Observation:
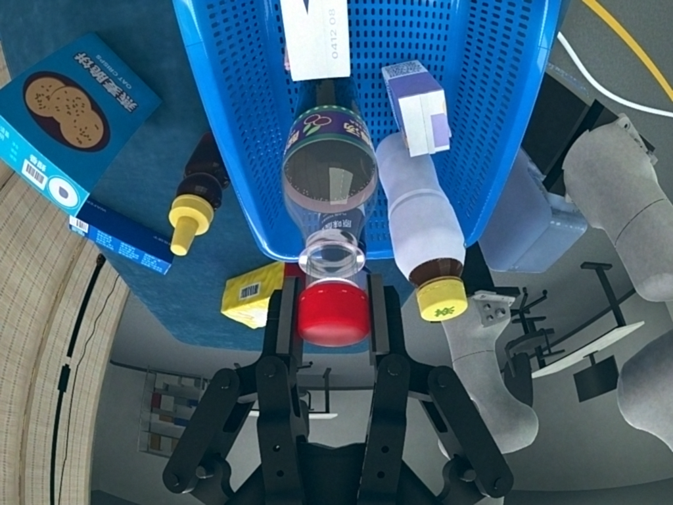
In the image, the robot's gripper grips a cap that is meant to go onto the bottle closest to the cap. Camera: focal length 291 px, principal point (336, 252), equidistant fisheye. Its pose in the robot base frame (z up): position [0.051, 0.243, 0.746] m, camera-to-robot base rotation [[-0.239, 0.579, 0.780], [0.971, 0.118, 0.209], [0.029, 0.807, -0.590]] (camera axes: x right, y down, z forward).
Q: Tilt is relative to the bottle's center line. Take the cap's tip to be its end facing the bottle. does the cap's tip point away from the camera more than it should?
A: yes
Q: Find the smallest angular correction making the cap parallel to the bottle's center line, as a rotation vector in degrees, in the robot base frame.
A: [-2, 2, 0]
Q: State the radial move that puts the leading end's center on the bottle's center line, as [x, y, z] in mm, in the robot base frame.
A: [3.0, 0.4, 0.0]
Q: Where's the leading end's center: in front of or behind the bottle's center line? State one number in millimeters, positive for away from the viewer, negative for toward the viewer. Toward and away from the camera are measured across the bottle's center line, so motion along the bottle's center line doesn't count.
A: -3.0
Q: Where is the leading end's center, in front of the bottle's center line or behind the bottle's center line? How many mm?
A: 3.0 mm in front
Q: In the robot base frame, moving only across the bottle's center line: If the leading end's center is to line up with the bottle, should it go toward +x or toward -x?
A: +x
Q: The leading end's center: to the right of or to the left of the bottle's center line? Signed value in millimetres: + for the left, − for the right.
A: -0.3
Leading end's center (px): (333, 300)
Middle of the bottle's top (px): (332, 291)
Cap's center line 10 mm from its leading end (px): (333, 321)
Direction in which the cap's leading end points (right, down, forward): [-0.01, -0.79, 0.62]
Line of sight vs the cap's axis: 61 degrees
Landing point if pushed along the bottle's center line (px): (333, 288)
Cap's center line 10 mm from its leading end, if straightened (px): (334, 321)
